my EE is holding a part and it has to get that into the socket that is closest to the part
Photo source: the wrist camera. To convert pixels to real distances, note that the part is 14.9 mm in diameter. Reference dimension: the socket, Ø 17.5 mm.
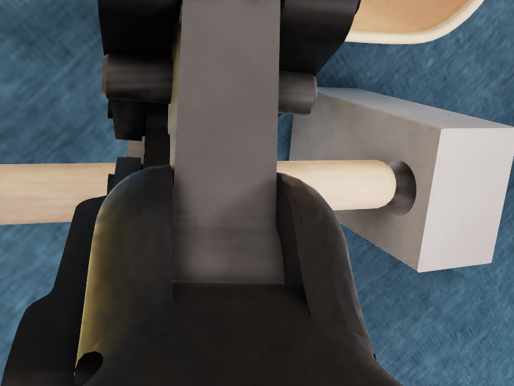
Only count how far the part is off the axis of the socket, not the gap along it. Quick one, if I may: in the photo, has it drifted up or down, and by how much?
Up, 1.5 mm
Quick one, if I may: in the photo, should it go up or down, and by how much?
Down, 1.5 mm
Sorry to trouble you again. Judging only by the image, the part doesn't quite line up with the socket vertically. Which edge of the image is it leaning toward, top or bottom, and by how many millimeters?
Top, 1.5 mm
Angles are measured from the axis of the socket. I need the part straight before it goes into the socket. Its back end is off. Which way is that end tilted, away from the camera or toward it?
Away from the camera.
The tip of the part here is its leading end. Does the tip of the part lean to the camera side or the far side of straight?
It leans to the camera side, by 2°.
